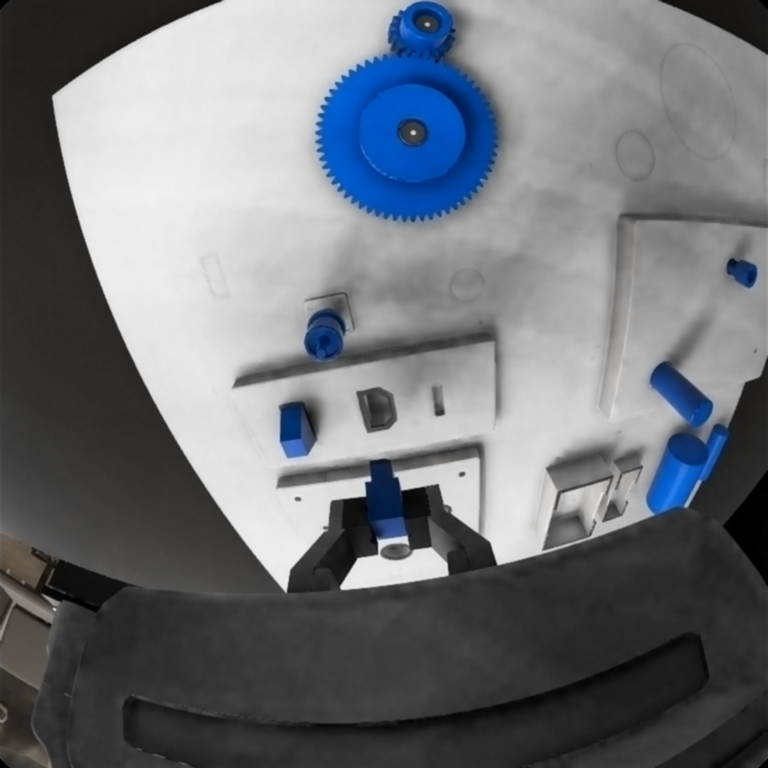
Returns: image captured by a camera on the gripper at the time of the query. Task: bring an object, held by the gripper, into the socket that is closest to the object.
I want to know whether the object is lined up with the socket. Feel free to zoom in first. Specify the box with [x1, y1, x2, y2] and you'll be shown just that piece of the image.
[270, 350, 500, 580]
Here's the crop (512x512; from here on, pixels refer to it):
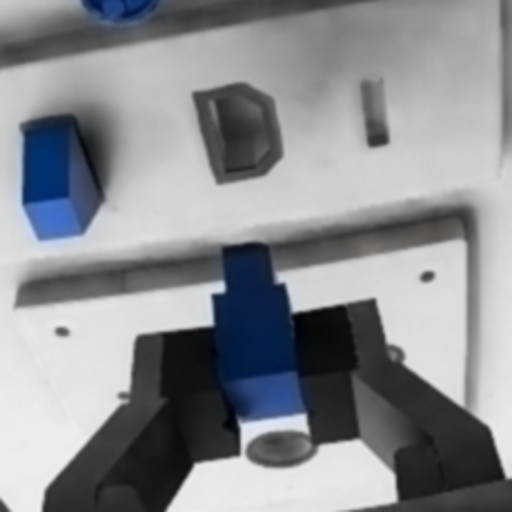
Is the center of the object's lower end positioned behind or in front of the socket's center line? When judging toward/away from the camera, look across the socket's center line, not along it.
Behind
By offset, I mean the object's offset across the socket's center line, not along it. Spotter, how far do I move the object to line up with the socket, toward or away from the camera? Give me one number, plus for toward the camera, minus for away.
+9.4 mm
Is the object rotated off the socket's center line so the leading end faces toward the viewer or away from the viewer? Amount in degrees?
Toward, 14.9 deg
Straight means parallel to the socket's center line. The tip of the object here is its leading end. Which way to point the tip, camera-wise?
Away from the camera.
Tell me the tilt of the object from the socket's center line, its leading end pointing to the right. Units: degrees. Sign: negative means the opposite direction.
-2.1
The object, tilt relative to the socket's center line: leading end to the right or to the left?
Left
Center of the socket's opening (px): (241, 134)
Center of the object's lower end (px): (251, 265)
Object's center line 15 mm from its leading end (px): (260, 340)
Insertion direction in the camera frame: [-0.06, -0.53, 0.85]
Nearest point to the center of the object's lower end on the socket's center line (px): (248, 227)
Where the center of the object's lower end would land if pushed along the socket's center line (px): (244, 171)
